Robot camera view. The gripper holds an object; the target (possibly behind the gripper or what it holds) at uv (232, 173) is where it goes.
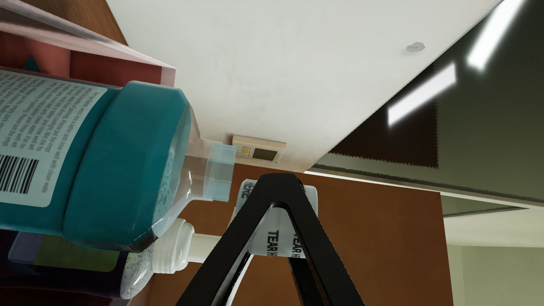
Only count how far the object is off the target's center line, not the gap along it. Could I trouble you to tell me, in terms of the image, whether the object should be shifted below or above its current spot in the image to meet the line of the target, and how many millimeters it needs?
Above, 17.4 mm
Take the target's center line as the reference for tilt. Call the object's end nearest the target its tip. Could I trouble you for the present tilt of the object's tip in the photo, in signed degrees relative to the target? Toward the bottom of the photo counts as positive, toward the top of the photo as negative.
+2°
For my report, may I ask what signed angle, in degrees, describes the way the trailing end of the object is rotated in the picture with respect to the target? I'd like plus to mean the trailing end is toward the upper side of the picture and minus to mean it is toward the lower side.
+2°
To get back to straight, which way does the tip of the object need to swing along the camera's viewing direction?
Toward the camera
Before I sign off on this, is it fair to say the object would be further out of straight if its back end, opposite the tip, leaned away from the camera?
No
